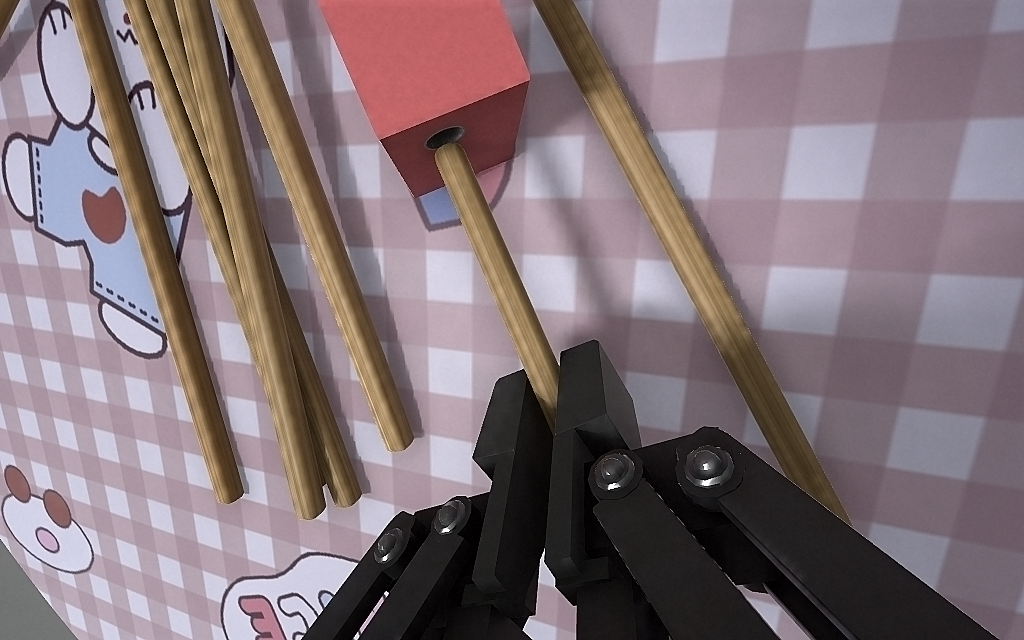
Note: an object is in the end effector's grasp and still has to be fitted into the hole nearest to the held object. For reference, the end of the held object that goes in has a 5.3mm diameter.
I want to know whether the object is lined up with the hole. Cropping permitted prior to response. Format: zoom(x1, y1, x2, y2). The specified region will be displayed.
zoom(310, 60, 560, 310)
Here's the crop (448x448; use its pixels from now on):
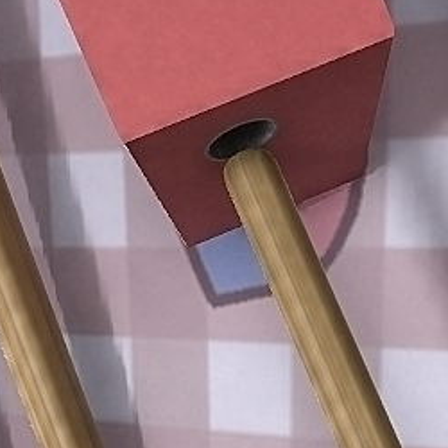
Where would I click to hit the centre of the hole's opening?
[242, 140]
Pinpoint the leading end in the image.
[244, 157]
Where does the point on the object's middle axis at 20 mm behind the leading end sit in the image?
[330, 356]
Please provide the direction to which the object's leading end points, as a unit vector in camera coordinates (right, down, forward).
[-0.40, -0.91, -0.08]
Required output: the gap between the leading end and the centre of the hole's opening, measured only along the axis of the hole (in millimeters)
0.3 mm
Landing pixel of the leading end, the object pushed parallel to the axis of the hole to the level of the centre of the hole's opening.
[243, 154]
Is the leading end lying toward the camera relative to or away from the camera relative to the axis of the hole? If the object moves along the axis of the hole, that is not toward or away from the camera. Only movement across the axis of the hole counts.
away
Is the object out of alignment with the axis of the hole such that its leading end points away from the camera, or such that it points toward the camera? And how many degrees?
toward, 0.7 deg
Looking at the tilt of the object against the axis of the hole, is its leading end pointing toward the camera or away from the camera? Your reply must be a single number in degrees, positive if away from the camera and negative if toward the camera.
-0.7
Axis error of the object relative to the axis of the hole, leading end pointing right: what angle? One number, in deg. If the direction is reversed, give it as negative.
-0.4
